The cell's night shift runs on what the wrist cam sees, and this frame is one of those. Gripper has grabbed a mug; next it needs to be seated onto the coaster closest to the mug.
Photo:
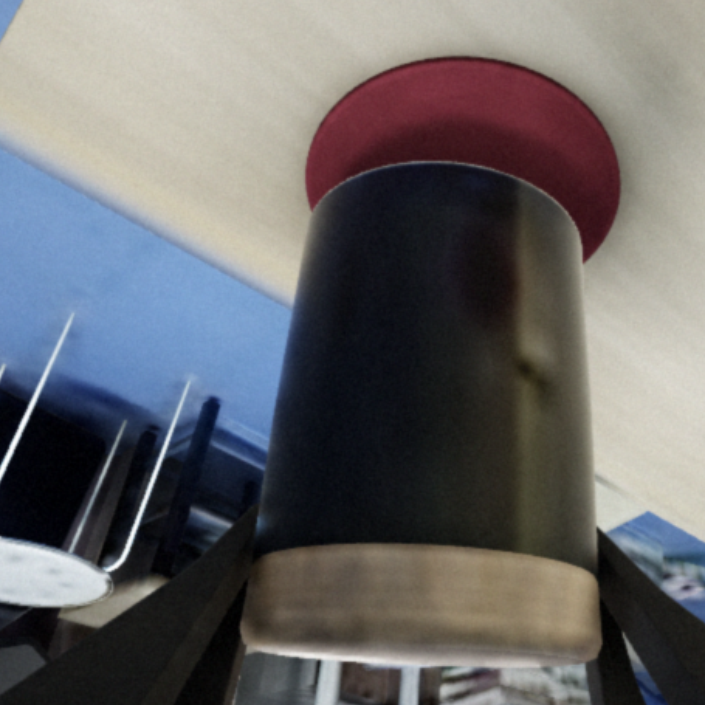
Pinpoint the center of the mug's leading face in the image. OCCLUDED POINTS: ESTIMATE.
(444, 251)

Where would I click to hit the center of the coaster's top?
(464, 202)

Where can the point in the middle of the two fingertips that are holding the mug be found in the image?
(426, 533)

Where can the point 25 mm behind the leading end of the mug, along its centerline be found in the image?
(440, 327)

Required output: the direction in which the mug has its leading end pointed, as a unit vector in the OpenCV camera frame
[0.03, -0.86, 0.50]

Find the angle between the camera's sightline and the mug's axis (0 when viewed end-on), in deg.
56.4

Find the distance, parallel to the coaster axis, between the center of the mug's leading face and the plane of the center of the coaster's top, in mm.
15.2 mm

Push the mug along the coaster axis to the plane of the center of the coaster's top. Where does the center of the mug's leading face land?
(446, 215)

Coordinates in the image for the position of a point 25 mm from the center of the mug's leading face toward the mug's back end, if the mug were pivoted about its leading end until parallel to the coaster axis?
(440, 317)

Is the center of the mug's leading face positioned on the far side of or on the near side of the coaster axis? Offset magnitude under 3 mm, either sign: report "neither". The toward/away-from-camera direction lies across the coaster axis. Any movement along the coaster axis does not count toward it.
Far side

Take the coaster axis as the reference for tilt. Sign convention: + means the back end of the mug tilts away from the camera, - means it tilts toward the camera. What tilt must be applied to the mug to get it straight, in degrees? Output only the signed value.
-11.5

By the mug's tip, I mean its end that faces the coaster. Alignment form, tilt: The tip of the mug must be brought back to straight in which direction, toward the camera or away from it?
The tip must be brought back 11.5° away from the camera.
